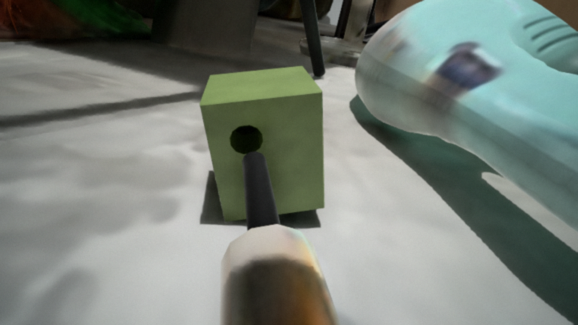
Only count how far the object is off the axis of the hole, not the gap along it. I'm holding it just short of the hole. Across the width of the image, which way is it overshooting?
To the right.
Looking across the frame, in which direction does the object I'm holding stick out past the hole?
To the right.
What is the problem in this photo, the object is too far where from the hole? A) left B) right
B
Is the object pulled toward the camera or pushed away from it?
pushed
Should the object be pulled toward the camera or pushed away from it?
pulled
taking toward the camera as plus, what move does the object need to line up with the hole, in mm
+4 mm
